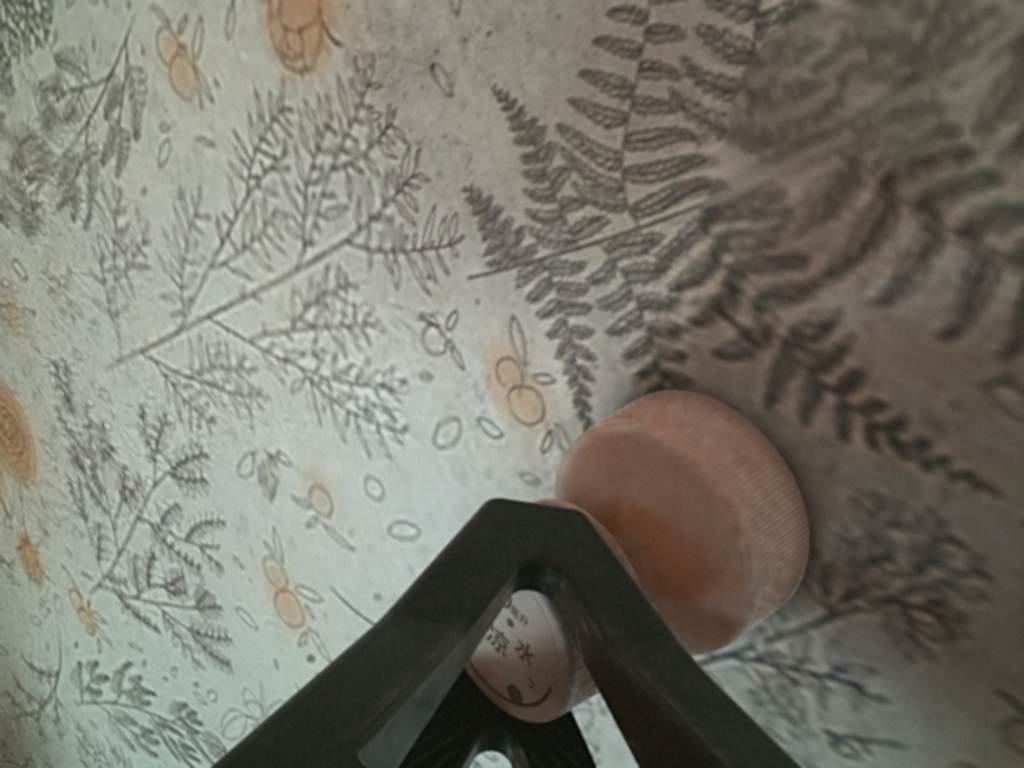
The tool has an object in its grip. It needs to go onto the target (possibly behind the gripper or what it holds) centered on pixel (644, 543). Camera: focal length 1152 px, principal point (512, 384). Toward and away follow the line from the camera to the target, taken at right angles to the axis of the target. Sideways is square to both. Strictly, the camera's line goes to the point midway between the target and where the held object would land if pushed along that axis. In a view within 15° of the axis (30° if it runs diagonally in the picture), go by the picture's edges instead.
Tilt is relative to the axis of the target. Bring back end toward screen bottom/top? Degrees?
Toward screen bottom, 3°

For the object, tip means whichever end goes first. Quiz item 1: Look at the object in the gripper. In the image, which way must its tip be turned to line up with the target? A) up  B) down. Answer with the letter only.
A

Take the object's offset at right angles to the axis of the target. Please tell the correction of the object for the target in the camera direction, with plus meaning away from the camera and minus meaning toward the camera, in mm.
-6.7 mm

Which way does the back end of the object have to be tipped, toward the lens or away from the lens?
Toward the lens

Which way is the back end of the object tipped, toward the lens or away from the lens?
Away from the lens

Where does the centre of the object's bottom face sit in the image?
(574, 589)

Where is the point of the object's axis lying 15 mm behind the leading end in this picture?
(500, 632)

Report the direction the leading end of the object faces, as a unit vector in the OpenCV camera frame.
[0.73, -0.29, 0.62]

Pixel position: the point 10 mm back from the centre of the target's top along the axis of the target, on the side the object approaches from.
(603, 571)

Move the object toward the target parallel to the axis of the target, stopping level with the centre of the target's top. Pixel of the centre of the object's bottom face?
(619, 559)

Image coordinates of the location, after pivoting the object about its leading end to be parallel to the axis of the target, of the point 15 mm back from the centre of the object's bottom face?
(505, 636)
